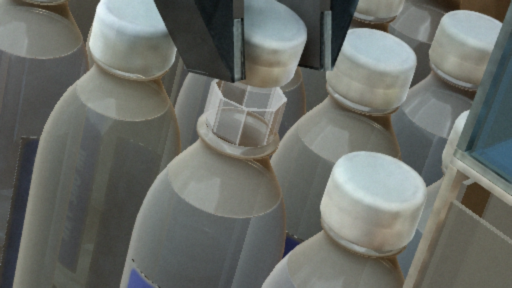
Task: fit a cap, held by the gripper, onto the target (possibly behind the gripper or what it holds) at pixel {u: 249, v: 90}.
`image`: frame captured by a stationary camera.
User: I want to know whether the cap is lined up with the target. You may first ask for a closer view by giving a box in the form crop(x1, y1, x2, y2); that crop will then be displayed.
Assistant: crop(140, 0, 320, 180)
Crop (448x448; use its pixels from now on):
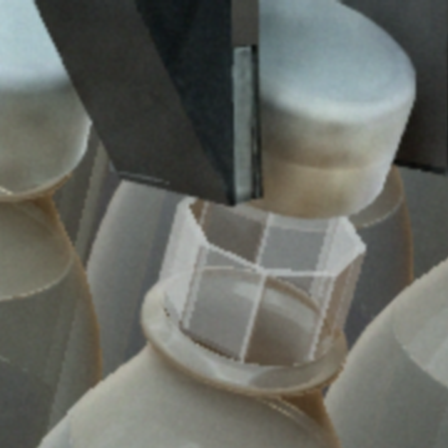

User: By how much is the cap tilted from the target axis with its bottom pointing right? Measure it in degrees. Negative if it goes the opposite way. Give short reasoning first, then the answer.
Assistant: Bottom at (272, 151)
10 mm back along its center line: (293, 92)
If it were straight, that would be at (289, 89)
The difference has a component of 5.6 px right
At about 7.24 px/mm, that's 5.6 / 7.24 = 0.8 mm
Its upper end leans asin(0.8 / 10) = 5° that way, so its bottom points left
Final answer: -5

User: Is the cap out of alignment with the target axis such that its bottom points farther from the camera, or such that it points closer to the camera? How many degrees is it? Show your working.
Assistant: If it were straight, the cap would be seen about 62° from end-on
It's seen about 59° from end-on
Its upper end leans 62 - 59 = 3° closer to the camera, so its bottom points farther from the camera
Final answer: Farther, 3°

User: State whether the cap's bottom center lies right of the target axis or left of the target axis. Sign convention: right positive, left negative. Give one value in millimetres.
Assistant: -2.8

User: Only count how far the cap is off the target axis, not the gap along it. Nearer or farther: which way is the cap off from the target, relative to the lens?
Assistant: Farther

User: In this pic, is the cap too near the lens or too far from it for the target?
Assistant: Too far
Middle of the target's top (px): (272, 226)
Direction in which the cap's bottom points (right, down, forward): [-0.30, 0.77, 0.56]
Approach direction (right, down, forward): [-0.23, 0.82, 0.52]

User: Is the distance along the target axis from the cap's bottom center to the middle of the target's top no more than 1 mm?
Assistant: No
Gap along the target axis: 8.6 mm
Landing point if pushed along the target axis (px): (258, 203)
